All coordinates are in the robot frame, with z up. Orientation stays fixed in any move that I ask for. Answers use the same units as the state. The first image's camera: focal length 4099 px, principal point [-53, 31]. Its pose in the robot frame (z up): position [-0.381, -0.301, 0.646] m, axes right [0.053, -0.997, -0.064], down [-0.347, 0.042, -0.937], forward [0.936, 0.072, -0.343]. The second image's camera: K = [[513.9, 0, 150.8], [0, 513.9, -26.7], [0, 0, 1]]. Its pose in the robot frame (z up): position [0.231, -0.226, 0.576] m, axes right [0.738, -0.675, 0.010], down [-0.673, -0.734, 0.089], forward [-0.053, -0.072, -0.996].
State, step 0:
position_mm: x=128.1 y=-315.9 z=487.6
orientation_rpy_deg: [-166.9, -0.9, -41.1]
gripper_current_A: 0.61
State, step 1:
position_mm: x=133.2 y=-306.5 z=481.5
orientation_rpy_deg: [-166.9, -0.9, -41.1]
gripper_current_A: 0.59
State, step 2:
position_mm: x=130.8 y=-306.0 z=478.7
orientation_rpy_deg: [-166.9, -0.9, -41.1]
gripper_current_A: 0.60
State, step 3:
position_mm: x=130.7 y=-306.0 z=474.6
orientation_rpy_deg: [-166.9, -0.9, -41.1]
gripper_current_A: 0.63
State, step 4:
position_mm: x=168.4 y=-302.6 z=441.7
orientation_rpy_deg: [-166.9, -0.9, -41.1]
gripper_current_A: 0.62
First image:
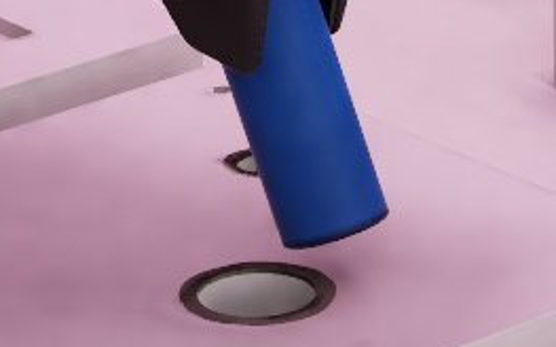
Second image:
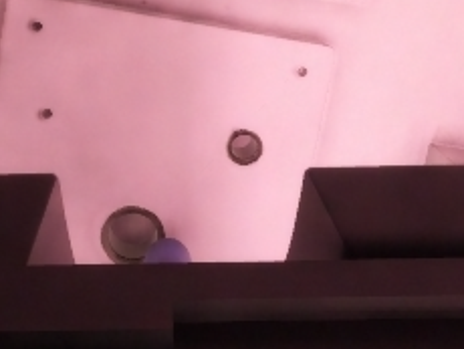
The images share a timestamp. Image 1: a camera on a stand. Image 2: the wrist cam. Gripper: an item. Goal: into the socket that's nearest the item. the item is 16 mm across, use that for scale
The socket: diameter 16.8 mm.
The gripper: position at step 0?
x=128.1 y=-315.9 z=487.6
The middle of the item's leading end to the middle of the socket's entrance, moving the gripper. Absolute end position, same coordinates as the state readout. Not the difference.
x=163.3 y=-290.8 z=435.0
